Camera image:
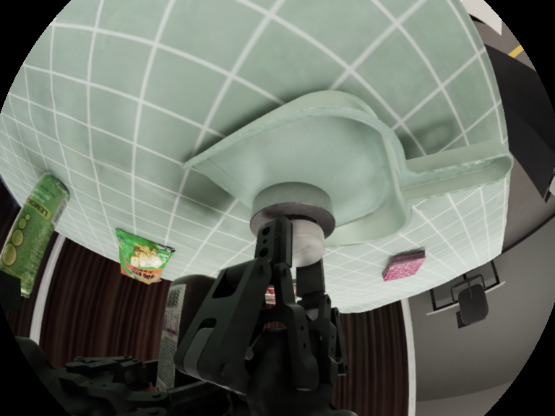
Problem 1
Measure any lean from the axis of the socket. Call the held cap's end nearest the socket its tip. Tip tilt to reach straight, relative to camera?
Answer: 9° toward the camera.

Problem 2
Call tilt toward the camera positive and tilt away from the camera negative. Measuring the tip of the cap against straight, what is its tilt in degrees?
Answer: -9°

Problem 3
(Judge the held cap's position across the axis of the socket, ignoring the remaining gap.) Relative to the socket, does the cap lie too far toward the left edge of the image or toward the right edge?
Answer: It lies too far toward the right edge.

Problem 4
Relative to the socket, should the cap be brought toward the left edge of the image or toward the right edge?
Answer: It should be brought toward the left edge.
